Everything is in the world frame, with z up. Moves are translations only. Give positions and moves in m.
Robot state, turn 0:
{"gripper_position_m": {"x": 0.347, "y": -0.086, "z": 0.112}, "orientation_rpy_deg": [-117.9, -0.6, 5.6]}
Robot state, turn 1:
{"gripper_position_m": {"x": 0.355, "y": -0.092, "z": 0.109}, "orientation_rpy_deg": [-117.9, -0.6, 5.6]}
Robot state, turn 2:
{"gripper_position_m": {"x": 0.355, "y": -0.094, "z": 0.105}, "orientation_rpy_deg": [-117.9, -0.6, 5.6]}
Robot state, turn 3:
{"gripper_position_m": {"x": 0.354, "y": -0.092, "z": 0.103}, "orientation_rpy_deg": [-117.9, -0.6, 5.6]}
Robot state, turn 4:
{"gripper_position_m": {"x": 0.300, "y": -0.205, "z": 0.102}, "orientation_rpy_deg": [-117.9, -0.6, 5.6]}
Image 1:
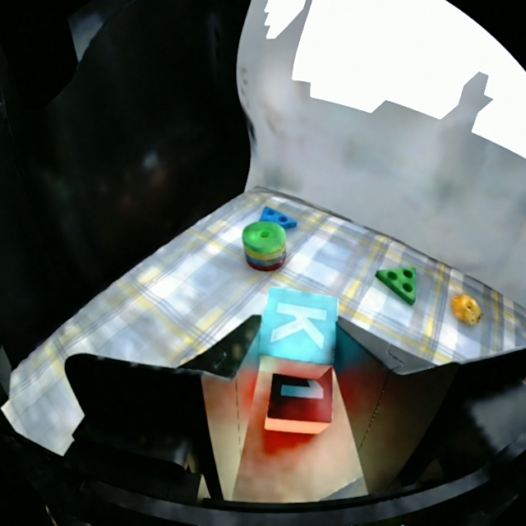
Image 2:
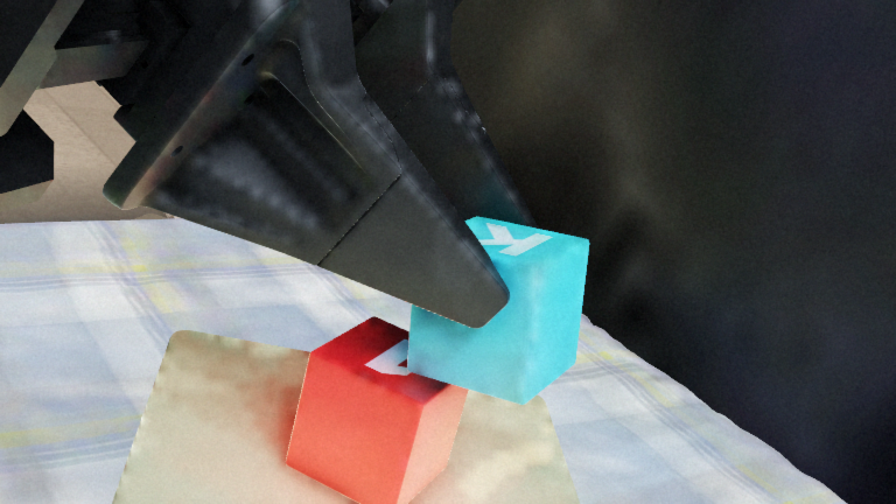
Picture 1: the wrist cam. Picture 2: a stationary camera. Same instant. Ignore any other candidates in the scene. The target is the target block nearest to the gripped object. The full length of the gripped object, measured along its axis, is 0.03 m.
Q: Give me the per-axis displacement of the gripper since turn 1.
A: {"x": -0.055, "y": -0.113, "z": -0.007}
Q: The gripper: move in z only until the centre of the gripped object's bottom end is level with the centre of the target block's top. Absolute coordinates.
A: {"x": 0.300, "y": -0.205, "z": 0.098}
